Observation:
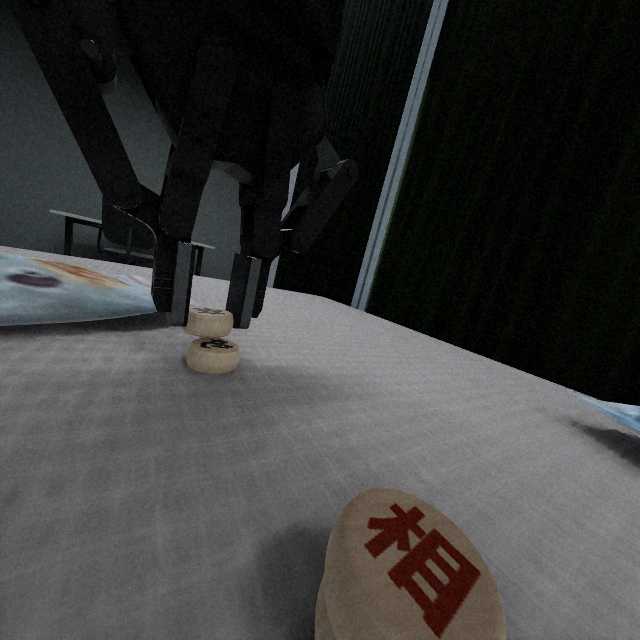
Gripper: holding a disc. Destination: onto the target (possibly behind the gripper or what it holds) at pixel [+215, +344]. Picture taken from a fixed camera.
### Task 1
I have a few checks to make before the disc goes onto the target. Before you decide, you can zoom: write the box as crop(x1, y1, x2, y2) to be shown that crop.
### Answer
crop(150, 280, 260, 390)
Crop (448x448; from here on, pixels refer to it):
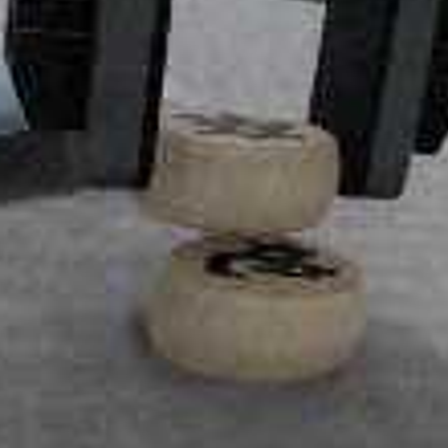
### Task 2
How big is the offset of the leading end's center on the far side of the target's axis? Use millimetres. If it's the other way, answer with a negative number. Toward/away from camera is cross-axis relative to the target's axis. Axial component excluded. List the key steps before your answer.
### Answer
Leading end at [230, 208], target at [267, 262]
Gap along the axis ≈ 3.9 mm
Pushed straight on, it lands at [226, 237]
Its miss has a component of 20.6 px away from the camera
Scale that way ≈ 2.7 px/mm
Offset = 20.6 / 2.7 = 7.6 mm
Final answer: 7.6
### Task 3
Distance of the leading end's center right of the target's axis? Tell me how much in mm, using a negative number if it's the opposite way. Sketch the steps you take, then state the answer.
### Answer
Leading end at [230, 208], target at [267, 262]
Gap along the axis ≈ 3.9 mm
Pushed straight on, it lands at [226, 237]
Its miss has a component of 44.5 px left
Scale that way ≈ 8.7 px/mm
Offset = 44.5 / 8.7 = 5.1 mm
Final answer: -5.1
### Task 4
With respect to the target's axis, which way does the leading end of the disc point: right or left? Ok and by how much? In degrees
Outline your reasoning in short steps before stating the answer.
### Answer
Leading end at [230, 208]
10 mm back along its center line: [241, 132]
If it were straight, that would be at [242, 132]
The difference has a component of 1.1 px left
At about 8.76 px/mm, that's 1.1 / 8.76 = 0.1 mm
Its rear end leans asin(0.1 / 10) = 1° that way, so its leading end points right
Final answer: 1 deg right
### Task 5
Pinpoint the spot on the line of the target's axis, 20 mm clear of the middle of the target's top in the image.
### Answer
[292, 103]
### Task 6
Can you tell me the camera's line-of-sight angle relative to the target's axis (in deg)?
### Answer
70
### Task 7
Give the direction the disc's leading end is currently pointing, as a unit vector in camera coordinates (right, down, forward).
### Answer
[-0.21, 0.96, 0.18]
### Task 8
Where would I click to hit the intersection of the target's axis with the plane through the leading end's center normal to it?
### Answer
[272, 232]
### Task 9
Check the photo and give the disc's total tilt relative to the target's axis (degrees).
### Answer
1
